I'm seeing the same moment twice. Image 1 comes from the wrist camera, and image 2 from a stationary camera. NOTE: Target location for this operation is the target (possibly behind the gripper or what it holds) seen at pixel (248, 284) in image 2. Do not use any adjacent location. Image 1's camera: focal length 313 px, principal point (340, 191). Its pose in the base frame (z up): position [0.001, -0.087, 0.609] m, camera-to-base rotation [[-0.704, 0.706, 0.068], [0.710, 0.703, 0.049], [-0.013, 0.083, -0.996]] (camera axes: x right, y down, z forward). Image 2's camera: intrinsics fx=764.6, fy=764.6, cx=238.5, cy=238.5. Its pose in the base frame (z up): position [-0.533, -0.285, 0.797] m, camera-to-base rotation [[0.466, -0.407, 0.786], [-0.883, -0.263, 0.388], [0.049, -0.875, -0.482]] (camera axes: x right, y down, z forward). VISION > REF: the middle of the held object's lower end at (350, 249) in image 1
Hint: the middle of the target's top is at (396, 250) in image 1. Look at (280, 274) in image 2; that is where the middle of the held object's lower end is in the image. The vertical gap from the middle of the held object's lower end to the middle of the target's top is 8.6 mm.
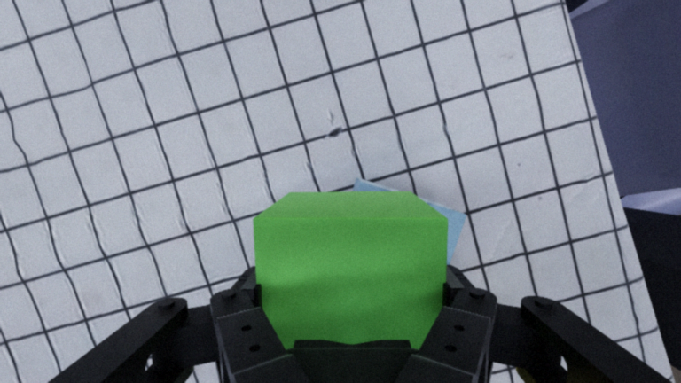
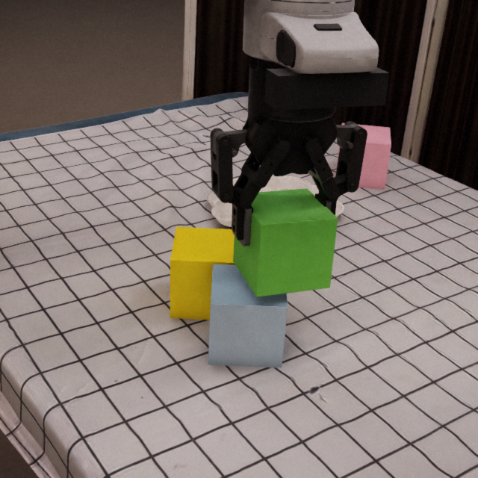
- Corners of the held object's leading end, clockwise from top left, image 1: (288, 192), (410, 190), (409, 304), (293, 304)
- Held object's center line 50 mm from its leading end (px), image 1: (350, 284)
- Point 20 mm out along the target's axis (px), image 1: (402, 260)
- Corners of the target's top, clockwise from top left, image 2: (212, 263), (284, 266), (288, 307), (209, 303)
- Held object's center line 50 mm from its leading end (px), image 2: (284, 226)
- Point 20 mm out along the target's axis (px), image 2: (250, 266)
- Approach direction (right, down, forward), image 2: [-0.05, 0.87, 0.48]
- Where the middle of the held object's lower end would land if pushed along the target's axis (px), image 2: (279, 282)
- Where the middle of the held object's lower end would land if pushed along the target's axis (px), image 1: (350, 245)

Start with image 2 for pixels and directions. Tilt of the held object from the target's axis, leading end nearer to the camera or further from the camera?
Nearer

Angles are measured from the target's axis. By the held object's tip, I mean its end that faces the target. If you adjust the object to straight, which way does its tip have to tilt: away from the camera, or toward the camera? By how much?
Away from the camera, 3 degrees

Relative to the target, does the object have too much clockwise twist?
No.

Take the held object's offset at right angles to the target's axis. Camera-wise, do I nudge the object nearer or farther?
nearer

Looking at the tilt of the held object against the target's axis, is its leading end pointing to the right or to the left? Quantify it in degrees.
0°

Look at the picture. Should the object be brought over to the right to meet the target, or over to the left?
left

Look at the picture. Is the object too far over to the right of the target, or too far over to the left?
right

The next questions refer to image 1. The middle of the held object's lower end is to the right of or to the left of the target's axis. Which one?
Left

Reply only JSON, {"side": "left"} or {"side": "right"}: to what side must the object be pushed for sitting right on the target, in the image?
{"side": "right"}

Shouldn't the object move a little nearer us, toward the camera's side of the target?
No

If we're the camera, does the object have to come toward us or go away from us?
away from us
